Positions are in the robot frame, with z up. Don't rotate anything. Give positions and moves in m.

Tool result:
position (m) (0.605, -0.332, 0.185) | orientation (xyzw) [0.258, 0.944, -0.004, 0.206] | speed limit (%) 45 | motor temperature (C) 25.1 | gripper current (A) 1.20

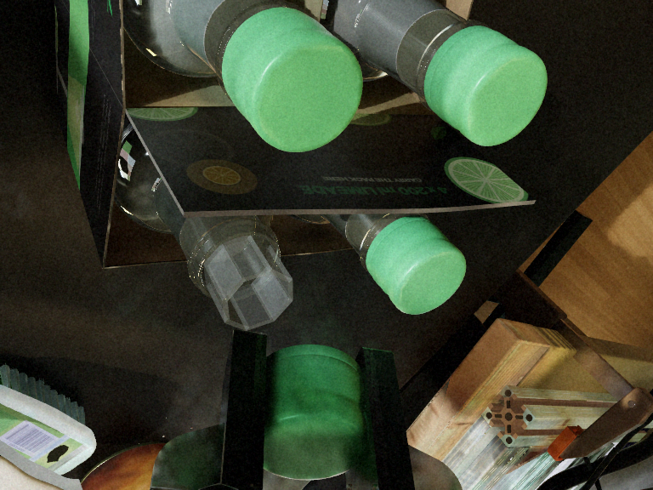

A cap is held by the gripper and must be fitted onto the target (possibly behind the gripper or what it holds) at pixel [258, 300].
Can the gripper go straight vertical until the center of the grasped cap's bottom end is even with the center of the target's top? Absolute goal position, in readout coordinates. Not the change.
(0.605, -0.332, 0.159)
